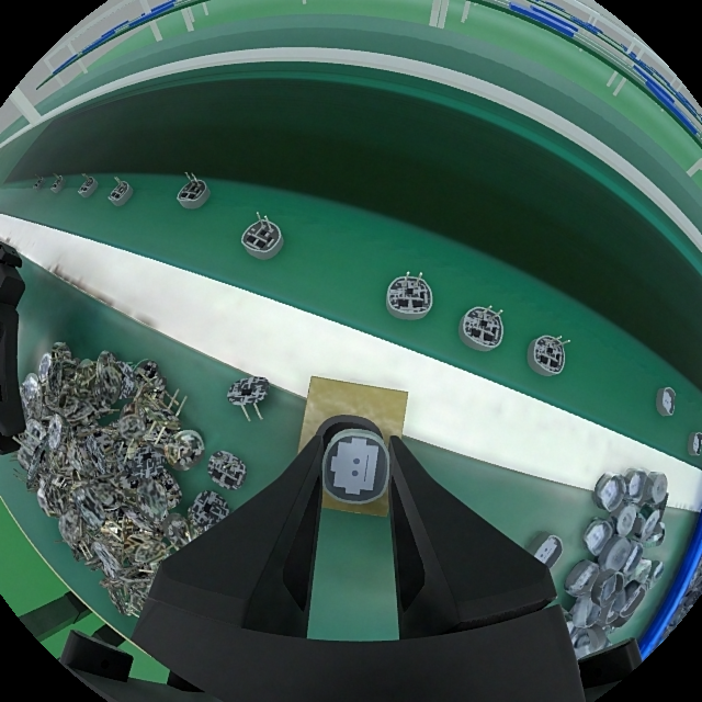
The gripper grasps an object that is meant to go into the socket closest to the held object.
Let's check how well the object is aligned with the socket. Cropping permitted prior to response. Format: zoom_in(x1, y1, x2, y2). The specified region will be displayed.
zoom_in(290, 390, 450, 550)
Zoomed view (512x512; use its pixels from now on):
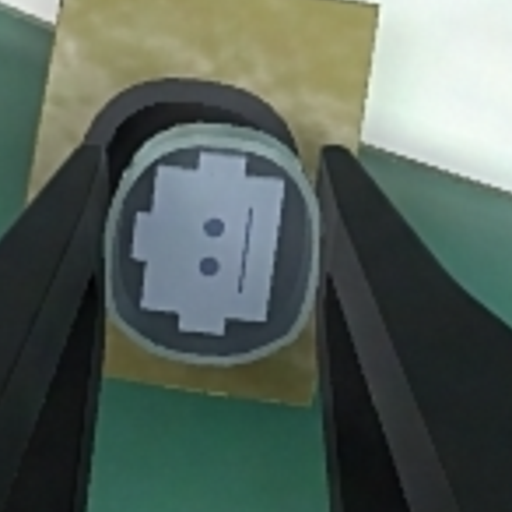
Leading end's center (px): [212, 232]
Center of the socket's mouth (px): [185, 207]
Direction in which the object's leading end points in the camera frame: [0.02, 0.10, 0.99]
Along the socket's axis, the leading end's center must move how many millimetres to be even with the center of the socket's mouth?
Can't tell exactly when looking along the axis: about 11 to 27 mm. A side view would settle it.
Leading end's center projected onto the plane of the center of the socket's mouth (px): [210, 208]
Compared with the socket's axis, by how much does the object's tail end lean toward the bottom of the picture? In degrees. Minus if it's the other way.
7
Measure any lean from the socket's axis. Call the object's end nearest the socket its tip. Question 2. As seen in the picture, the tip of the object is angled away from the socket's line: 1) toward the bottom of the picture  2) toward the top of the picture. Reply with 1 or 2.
2
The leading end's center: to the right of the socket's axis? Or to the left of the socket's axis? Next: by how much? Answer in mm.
Right, 3.8 mm
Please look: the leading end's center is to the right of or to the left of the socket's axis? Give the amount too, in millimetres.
Right, 3.8 mm
